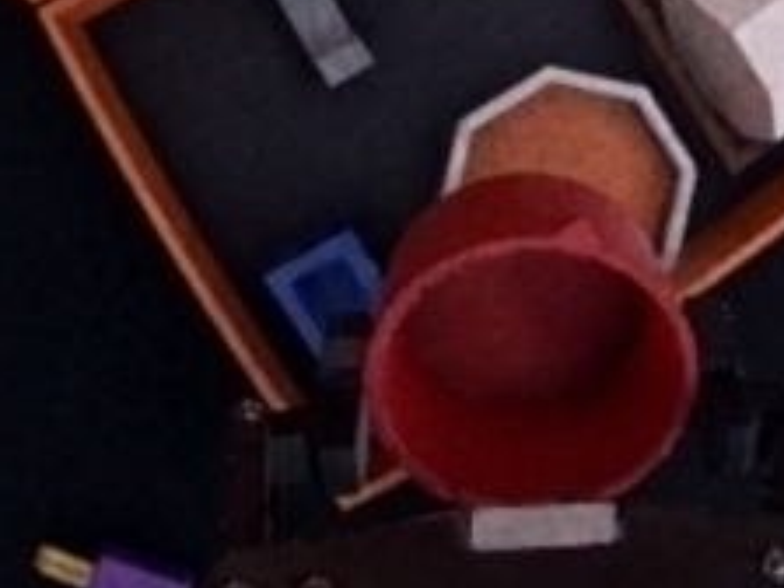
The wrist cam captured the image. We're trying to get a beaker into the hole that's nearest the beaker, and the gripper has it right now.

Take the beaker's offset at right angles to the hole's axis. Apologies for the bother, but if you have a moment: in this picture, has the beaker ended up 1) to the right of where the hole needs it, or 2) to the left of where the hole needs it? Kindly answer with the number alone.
2

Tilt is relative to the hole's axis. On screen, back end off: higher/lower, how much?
Lower, 10°

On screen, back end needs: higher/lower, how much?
Higher, 10°

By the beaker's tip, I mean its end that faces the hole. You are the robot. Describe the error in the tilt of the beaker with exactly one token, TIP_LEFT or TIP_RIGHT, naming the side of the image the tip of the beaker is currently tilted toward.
TIP_RIGHT

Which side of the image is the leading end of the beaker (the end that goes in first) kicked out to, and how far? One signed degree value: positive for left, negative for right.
-9°

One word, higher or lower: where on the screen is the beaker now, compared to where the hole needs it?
lower

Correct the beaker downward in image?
No
